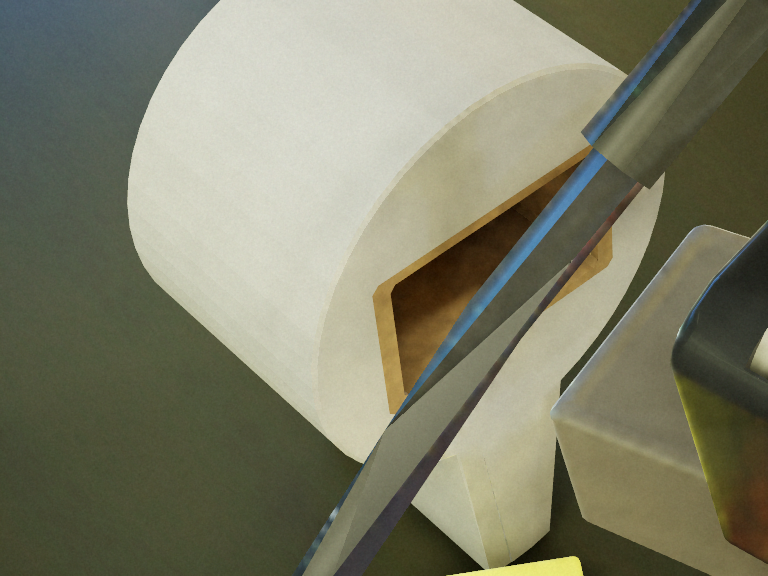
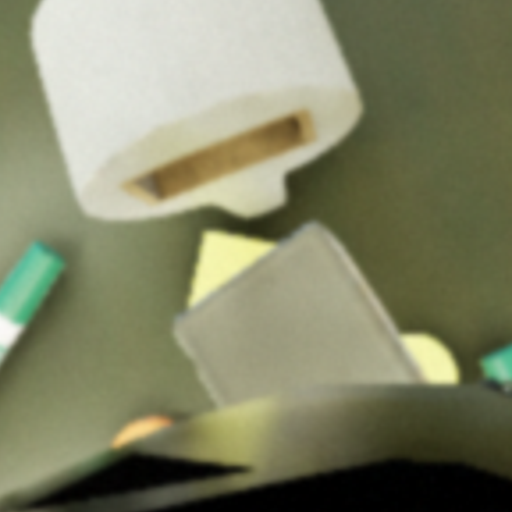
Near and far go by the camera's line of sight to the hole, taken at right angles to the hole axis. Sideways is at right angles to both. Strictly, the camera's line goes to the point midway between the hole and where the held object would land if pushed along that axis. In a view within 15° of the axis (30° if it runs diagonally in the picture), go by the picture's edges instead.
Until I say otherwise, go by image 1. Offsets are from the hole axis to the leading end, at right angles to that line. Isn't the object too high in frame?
Yes
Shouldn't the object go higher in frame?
No
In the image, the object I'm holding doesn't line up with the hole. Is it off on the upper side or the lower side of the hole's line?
upper
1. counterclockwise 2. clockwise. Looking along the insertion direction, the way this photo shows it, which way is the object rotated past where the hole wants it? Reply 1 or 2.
1
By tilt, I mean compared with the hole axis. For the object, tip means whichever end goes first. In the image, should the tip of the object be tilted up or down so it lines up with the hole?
up
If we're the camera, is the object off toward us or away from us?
toward us
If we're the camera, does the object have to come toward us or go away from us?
away from us
